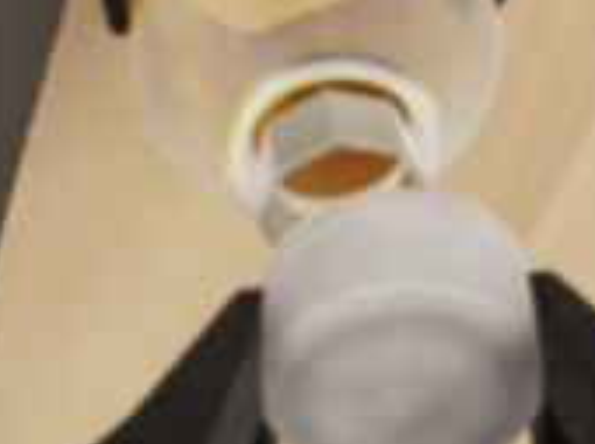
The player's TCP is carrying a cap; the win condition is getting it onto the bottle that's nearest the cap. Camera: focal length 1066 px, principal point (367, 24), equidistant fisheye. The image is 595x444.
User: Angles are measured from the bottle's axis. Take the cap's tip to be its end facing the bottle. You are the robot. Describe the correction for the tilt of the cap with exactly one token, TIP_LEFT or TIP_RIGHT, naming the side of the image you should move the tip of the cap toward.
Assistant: TIP_LEFT

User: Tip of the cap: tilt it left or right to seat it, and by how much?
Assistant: Left by 7°

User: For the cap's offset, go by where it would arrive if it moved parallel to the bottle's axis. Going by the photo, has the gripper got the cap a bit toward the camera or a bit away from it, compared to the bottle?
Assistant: A bit toward the camera, 5 mm.

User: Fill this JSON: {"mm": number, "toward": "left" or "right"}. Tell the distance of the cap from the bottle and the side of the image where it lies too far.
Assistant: {"mm": 3, "toward": "right"}

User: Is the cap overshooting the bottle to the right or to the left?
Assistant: right
